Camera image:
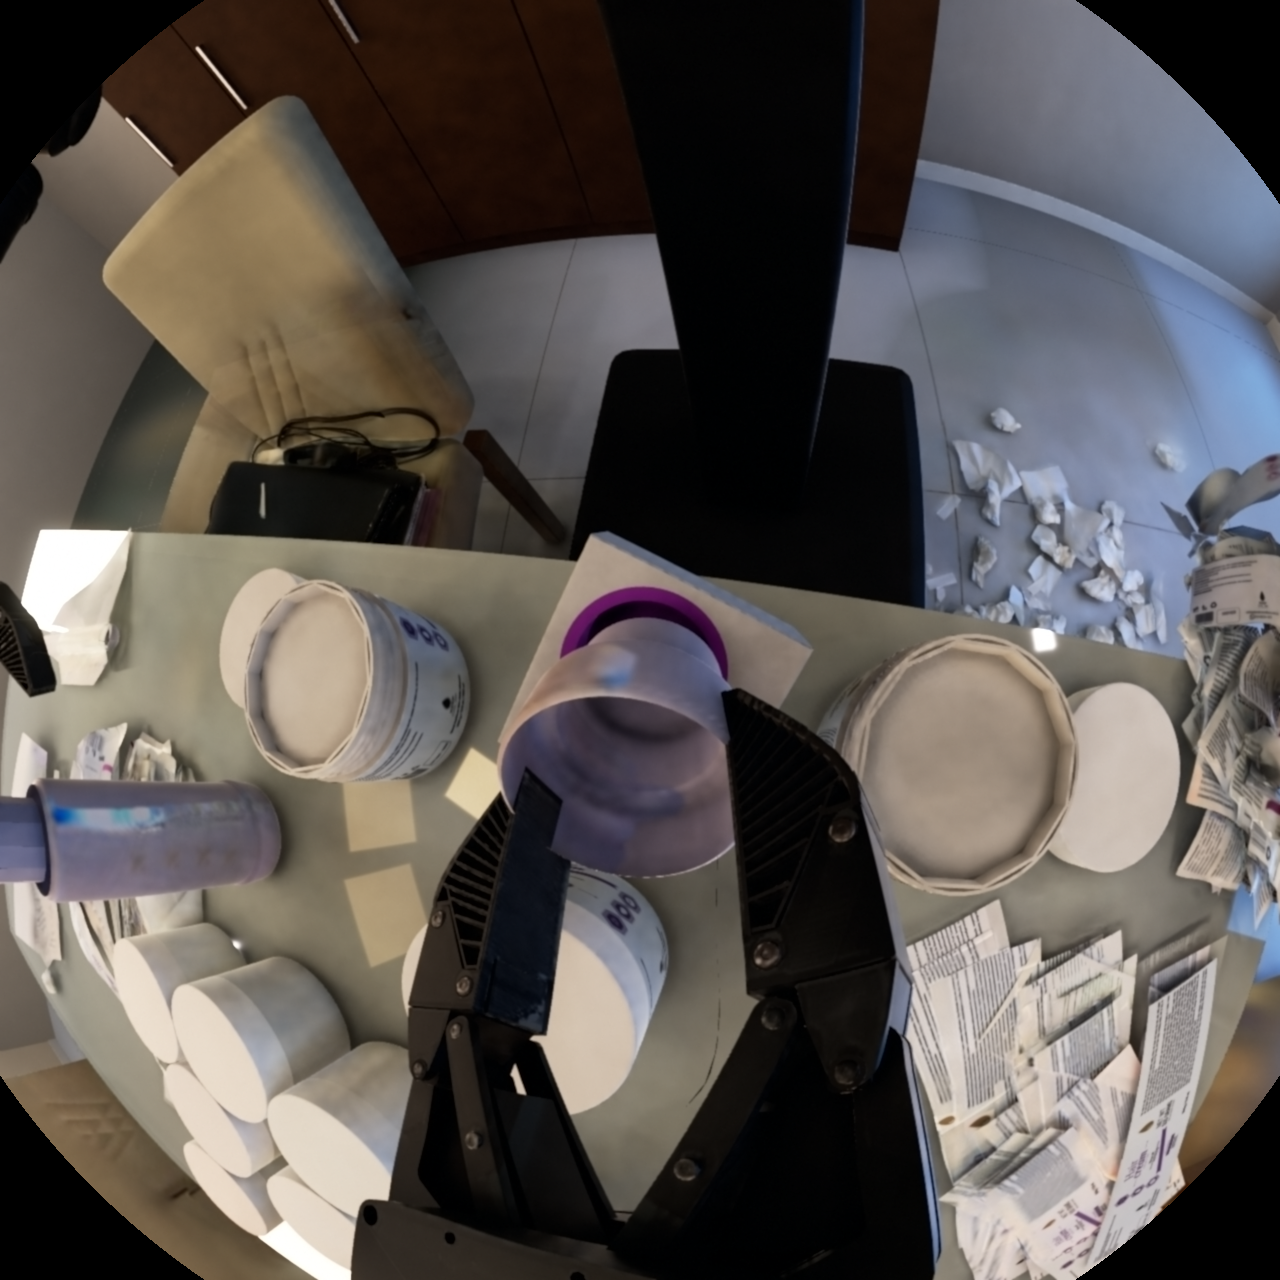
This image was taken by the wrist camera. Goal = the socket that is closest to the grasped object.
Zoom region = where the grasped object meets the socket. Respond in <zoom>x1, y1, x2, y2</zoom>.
<zoom>550, 520, 860, 830</zoom>
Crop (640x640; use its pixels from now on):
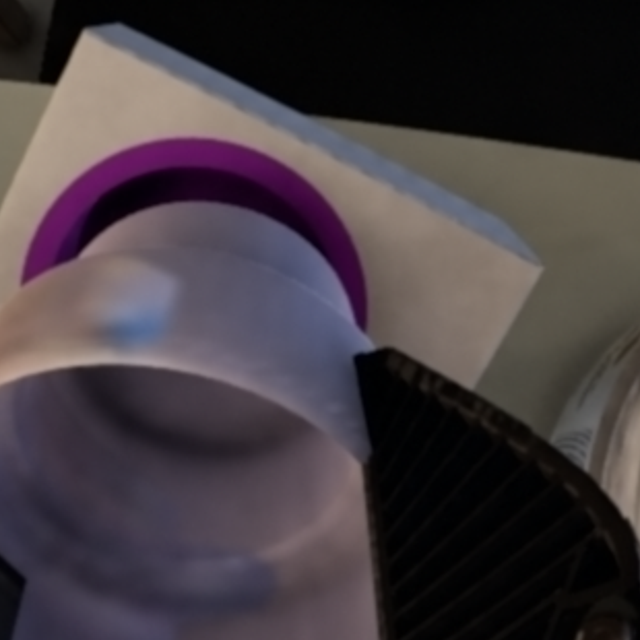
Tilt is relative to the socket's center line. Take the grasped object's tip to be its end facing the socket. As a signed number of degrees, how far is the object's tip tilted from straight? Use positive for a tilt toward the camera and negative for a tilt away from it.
+15°
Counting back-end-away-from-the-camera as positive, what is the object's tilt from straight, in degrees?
15 degrees
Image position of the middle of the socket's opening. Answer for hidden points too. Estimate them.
[191, 312]
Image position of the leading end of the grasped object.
[207, 328]
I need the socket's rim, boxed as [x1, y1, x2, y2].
[47, 166, 338, 448]
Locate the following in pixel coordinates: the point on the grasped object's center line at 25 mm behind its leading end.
[184, 423]
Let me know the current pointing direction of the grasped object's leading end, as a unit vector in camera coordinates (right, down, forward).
[0.14, -0.46, 0.88]
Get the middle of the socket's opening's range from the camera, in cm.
17.8 cm
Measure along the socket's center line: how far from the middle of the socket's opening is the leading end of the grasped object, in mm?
5.3 mm
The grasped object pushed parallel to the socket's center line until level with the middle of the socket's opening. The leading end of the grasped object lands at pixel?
[209, 319]
